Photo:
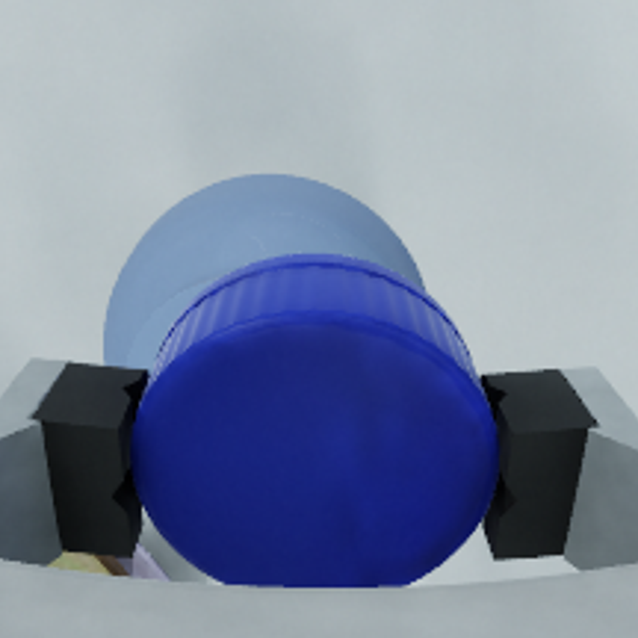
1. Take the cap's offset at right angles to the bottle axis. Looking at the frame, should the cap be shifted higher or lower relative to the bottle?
Lower
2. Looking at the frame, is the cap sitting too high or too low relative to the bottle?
Too high
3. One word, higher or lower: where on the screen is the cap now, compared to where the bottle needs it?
higher
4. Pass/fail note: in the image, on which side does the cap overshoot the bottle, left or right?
Right
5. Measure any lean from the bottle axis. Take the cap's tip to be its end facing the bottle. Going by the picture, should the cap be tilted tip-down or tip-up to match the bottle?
tip-down
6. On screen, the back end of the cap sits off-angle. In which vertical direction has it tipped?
Down
